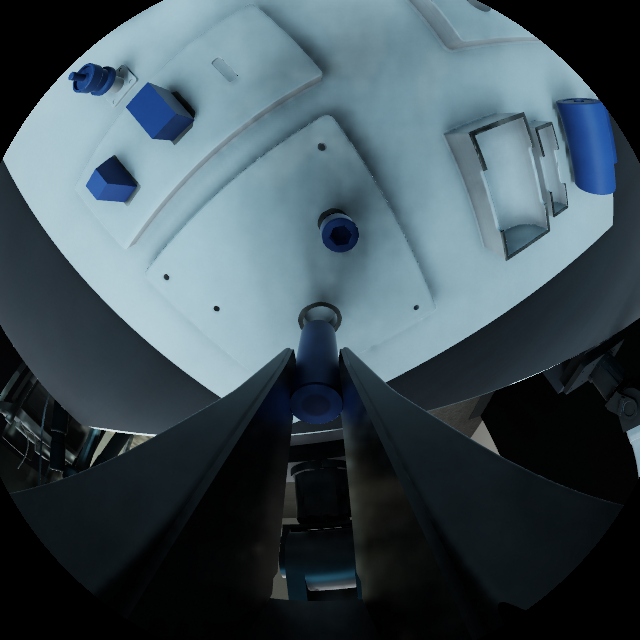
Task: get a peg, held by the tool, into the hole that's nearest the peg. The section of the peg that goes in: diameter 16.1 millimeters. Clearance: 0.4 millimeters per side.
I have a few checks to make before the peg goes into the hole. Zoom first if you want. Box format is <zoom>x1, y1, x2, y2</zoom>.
<zoom>220, 280, 410, 470</zoom>
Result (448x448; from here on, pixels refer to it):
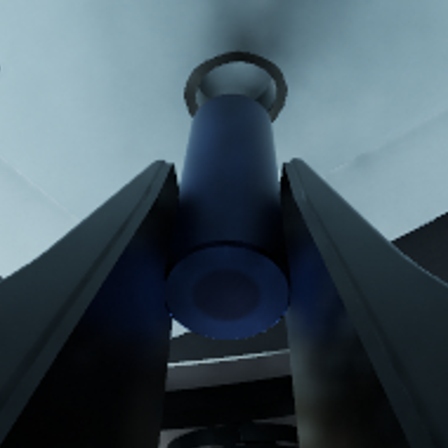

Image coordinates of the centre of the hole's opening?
(236, 96)

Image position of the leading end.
(231, 131)

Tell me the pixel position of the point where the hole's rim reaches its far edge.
(240, 127)

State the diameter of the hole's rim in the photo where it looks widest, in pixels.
81 px

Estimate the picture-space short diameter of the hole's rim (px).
64 px

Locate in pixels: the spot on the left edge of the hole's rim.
(196, 100)

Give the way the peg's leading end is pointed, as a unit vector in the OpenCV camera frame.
[0.00, -0.34, 0.94]

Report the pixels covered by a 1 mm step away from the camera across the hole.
3.8

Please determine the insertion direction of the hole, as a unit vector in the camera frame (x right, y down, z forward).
[-0.08, -0.58, 0.81]

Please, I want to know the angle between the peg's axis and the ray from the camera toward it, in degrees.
24°

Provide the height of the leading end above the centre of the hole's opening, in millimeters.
11.9 mm

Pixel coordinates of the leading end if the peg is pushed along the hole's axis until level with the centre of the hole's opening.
(227, 95)

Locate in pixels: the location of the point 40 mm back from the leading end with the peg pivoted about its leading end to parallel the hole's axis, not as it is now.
(251, 303)

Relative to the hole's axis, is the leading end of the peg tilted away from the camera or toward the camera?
away

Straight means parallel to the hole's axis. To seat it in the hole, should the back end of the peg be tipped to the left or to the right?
right

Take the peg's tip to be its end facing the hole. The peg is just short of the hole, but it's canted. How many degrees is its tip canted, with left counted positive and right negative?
-3°

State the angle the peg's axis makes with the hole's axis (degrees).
16°
